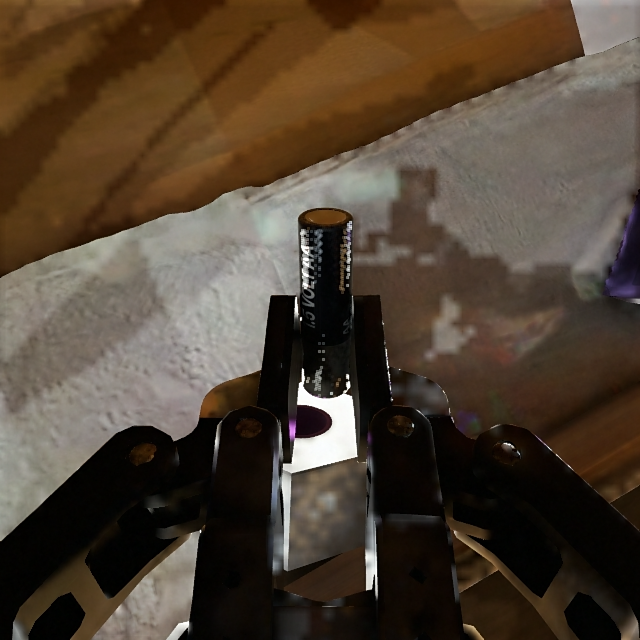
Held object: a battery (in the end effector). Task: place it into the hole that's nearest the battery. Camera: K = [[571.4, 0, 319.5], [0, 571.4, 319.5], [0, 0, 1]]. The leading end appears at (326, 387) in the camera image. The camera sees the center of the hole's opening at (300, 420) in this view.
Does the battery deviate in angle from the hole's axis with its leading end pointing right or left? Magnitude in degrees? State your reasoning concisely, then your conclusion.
Leading end at (326, 387)
30 mm back along its center line: (329, 290)
If it were straight, that would be at (332, 282)
The difference has a component of 2.6 px left
At about 3.95 px/mm, that's 2.6 / 3.95 = 0.7 mm
Its rear end leans asin(0.7 / 30) = 1° that way, so its leading end points right
Final answer: 1 deg right
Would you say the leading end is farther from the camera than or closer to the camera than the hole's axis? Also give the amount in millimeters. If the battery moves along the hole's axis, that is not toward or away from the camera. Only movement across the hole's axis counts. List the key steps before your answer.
Leading end at (326, 387), hole at (300, 420)
Gap along the axis ≈ 11.7 mm
Pushed straight in, it lands at (324, 424)
Its miss has a component of 3.2 px closer to the camera
Scale that way ≈ 1.77 px/mm
Offset = 3.2 / 1.77 = 1.8 mm
Final answer: 1.8 mm closer
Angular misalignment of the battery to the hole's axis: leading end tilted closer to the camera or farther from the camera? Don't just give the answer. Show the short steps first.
If it were straight, the battery would be seen about 64° from end-on
It's seen about 53° from end-on
Its rear end leans 64 - 53 = 11° closer to the camera, so its leading end points farther from the camera
Final answer: farther
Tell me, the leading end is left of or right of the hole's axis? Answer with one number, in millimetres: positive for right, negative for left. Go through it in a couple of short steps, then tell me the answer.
Leading end at (326, 387), hole at (300, 420)
Gap along the axis ≈ 11.7 mm
Pushed straight in, it lands at (324, 424)
Its miss has a component of 24.0 px right
Scale that way ≈ 3.53 px/mm
Offset = 24.0 / 3.53 = 6.8 mm
Final answer: +6.8
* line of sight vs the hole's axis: 61 deg
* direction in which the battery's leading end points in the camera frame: [-0.02, 0.87, 0.50]
